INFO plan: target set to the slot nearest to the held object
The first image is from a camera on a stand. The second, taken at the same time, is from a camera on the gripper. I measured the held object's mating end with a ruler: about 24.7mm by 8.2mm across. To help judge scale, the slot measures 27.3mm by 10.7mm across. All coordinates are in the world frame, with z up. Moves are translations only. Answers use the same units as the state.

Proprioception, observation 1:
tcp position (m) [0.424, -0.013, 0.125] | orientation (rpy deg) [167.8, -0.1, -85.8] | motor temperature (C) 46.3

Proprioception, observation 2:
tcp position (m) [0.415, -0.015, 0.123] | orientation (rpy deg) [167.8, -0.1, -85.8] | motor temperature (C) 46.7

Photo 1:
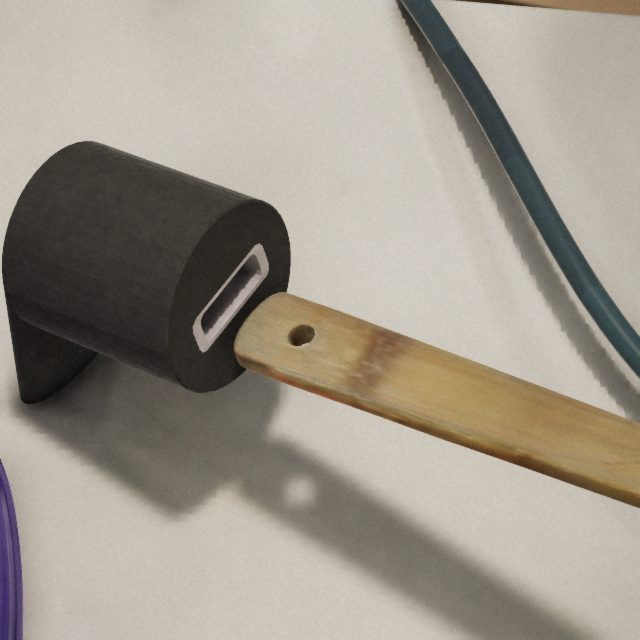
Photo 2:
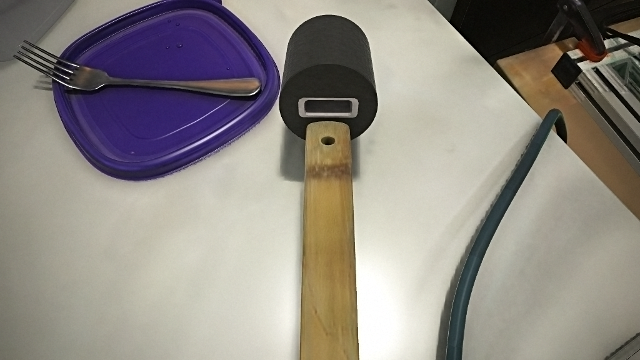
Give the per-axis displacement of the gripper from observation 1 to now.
[-0.009, -0.002, -0.002]
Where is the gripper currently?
[0.415, -0.015, 0.123]
